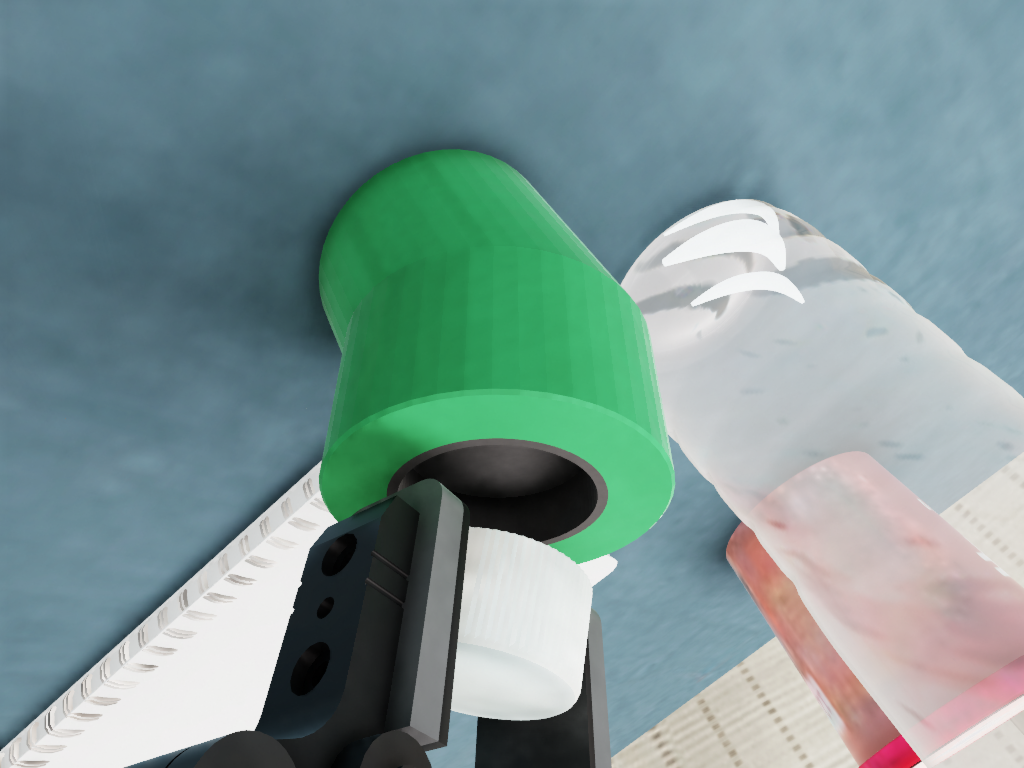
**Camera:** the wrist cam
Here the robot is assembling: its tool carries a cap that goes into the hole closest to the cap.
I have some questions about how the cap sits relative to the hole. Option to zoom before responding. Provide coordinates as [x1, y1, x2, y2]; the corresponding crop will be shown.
[270, 360, 640, 730]
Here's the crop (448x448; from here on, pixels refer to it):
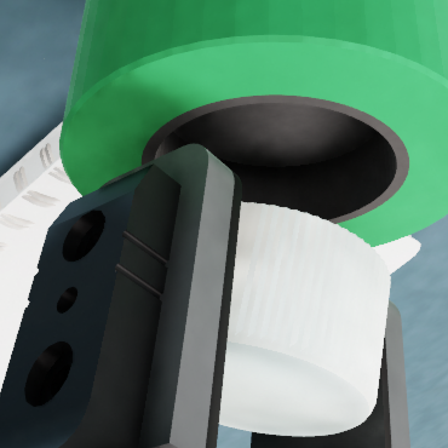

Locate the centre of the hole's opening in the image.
[275, 171]

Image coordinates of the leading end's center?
[271, 263]

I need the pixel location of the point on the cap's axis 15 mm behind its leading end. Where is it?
[250, 371]

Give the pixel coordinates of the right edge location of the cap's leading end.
[390, 283]

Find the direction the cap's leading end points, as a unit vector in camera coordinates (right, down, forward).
[0.17, -0.74, 0.65]

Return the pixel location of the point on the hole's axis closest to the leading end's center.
[275, 252]

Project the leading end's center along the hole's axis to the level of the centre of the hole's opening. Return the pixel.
[272, 182]

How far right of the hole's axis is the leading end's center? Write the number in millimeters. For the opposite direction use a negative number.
-0.5

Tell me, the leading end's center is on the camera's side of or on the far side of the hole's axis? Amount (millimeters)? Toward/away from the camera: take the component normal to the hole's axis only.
far side, 3.4 mm

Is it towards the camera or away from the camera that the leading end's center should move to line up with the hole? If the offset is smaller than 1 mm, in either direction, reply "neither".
towards

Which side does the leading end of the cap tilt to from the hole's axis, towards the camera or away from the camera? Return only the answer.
away

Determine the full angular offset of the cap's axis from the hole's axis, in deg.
10°
